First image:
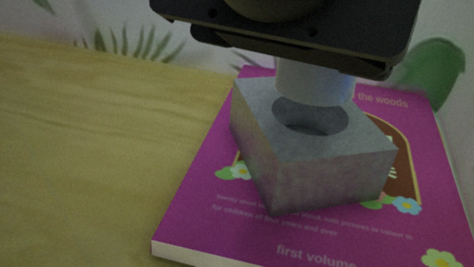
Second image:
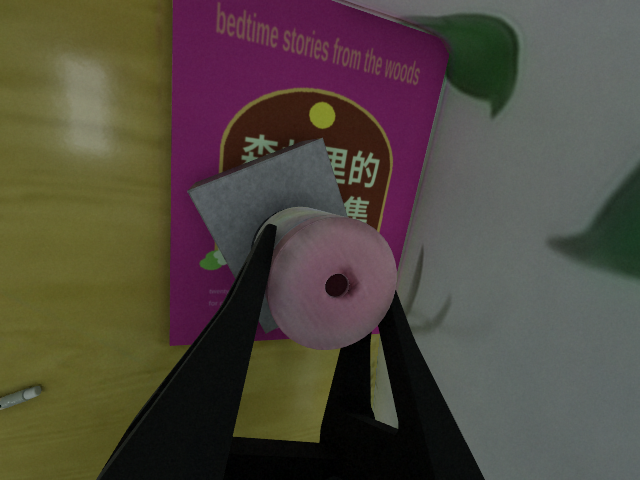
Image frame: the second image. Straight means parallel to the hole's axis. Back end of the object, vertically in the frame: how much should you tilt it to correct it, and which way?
7°, down
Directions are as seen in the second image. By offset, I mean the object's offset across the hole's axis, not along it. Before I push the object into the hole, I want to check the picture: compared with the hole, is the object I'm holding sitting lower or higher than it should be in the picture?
higher
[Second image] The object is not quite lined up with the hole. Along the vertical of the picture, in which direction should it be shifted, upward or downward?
Downward
